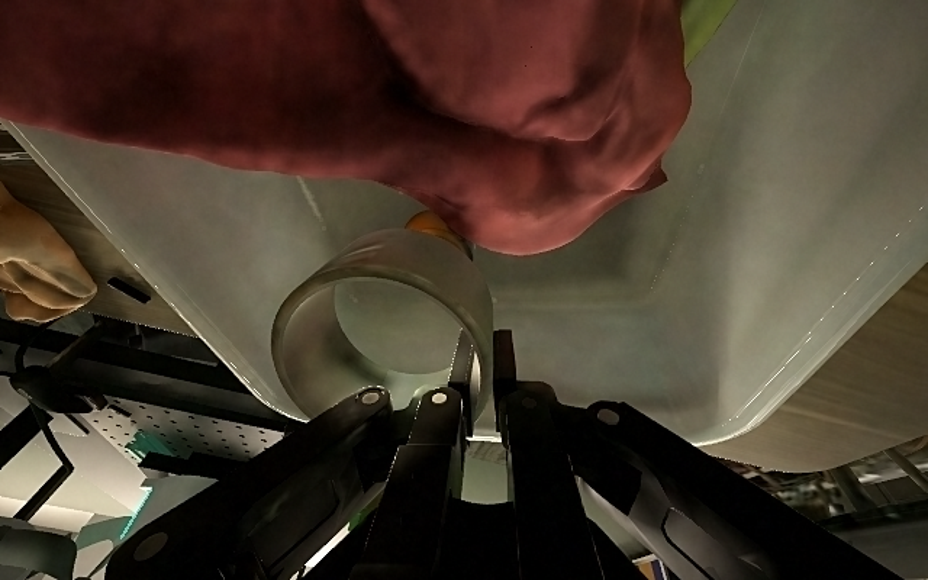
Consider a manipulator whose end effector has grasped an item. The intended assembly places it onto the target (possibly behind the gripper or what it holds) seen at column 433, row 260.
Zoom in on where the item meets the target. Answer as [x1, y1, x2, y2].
[260, 170, 560, 470]
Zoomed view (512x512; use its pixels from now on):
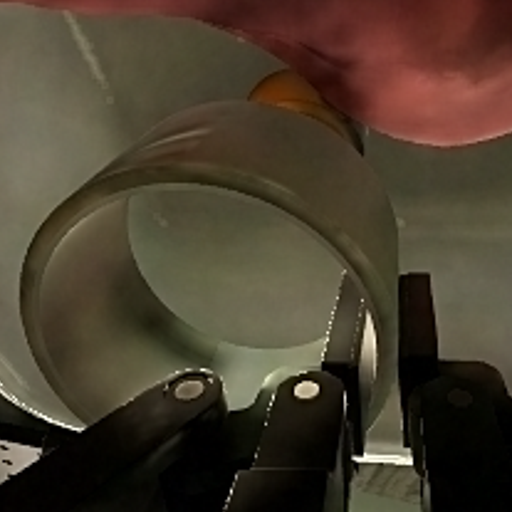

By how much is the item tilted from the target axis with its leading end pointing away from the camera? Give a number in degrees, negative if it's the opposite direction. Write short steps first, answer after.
If it were straight, the item would be seen about 48° from end-on
It's seen about 33° from end-on
Its rear end leans 48 - 33 = 15° closer to the camera, so its leading end points farther from the camera
So: 15

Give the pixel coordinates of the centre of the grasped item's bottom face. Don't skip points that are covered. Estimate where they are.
(253, 245)

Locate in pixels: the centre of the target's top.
(297, 155)

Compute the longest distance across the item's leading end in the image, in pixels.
296

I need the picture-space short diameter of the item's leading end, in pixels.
252

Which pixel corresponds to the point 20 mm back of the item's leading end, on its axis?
(236, 283)

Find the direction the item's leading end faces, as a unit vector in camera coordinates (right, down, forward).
[0.08, -0.44, 0.90]

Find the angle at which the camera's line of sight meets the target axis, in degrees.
38

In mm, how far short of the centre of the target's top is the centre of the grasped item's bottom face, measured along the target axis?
46.6 mm

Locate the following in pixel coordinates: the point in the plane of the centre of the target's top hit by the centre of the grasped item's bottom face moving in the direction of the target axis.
(283, 151)
